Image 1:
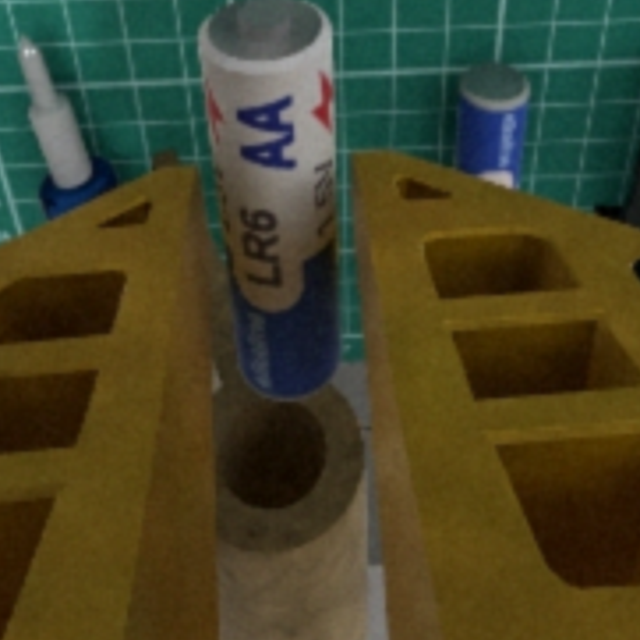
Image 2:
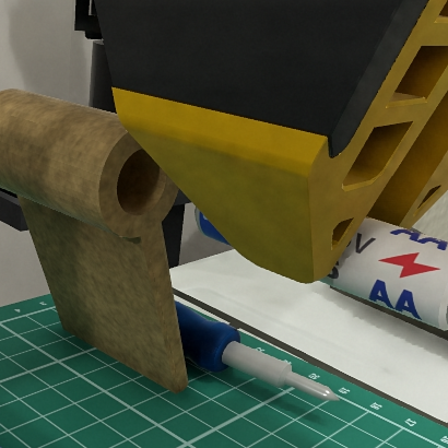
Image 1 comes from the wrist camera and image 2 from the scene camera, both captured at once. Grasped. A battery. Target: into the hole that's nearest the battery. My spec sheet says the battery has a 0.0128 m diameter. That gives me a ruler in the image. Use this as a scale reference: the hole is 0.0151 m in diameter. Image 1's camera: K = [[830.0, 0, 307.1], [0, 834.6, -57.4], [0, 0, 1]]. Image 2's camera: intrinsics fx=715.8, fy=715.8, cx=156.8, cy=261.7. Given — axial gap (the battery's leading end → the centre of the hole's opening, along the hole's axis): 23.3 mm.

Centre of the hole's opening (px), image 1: (273, 450)
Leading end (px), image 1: (290, 356)
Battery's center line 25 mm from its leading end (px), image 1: (278, 210)
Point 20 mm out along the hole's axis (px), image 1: (262, 361)
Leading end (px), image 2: (214, 203)
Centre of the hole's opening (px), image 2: (142, 182)
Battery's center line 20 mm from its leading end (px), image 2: (300, 234)
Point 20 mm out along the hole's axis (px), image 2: (212, 205)
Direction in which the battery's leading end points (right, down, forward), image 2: [-0.71, -0.32, 0.63]
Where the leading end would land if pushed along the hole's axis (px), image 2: (130, 176)
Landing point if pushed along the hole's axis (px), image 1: (299, 462)
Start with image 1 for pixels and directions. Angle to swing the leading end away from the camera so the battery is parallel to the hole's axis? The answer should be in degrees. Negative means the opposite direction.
1
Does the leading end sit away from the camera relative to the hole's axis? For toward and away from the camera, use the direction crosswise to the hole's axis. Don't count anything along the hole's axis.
No
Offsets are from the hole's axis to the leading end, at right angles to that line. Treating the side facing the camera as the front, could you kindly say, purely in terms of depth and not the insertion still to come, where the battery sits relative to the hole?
In front of it
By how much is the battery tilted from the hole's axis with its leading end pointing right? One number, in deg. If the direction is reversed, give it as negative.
-1
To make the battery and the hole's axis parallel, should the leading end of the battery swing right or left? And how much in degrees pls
Right, 1°
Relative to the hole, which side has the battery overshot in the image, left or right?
Right
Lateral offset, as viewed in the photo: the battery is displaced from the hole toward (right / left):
Right
